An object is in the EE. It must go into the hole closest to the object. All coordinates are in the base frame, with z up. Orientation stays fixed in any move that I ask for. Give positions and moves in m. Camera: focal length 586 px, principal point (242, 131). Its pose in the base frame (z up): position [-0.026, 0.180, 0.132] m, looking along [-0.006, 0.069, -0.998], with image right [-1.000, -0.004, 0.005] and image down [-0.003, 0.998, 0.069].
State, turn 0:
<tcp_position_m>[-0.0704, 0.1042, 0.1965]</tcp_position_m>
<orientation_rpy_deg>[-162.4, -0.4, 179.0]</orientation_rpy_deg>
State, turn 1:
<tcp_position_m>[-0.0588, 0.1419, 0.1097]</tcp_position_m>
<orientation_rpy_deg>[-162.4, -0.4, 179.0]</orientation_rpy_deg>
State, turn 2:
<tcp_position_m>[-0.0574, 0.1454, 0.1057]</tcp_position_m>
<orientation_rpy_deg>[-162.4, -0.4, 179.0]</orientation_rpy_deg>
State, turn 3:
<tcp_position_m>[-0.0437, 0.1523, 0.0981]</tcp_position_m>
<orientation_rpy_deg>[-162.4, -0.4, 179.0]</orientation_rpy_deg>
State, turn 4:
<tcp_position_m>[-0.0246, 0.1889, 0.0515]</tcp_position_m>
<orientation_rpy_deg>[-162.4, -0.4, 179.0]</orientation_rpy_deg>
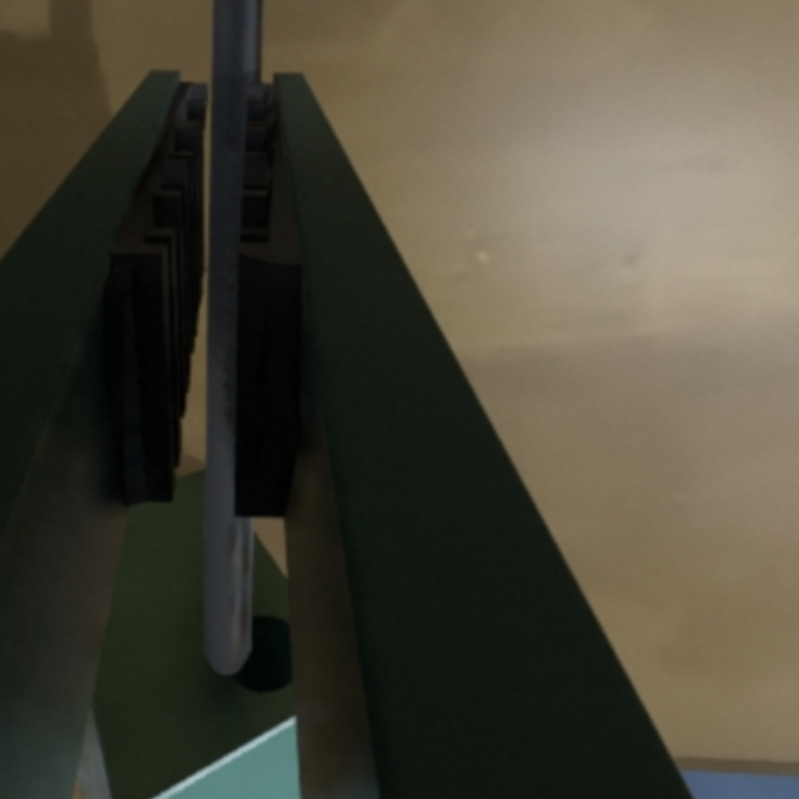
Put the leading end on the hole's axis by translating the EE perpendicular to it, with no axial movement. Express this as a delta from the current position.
[-0.0057, -0.0003, -0.0026]
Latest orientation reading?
[-162.4, -0.4, 179.0]
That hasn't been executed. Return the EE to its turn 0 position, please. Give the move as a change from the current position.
[-0.0458, -0.0847, 0.1450]
